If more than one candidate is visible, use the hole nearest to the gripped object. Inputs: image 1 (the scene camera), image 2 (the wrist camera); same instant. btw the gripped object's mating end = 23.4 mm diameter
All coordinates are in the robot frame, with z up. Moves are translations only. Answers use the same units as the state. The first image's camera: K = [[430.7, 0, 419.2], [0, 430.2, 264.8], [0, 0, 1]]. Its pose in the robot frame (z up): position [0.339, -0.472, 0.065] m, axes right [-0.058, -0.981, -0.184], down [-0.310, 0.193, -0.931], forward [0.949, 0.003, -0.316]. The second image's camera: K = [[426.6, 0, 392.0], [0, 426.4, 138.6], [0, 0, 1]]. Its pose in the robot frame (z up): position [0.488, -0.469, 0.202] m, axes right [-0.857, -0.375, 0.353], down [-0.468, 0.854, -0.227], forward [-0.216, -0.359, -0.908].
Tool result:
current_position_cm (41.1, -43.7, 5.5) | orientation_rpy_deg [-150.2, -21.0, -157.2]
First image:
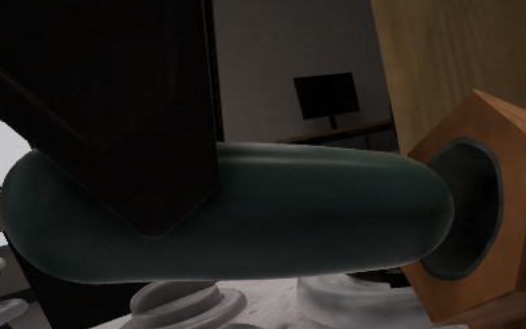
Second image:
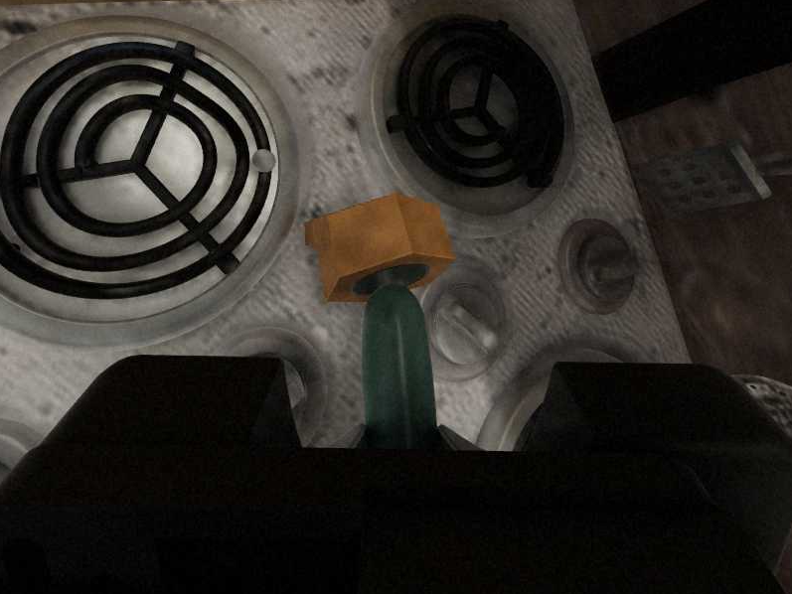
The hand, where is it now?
(41.1, -43.7, 5.5)
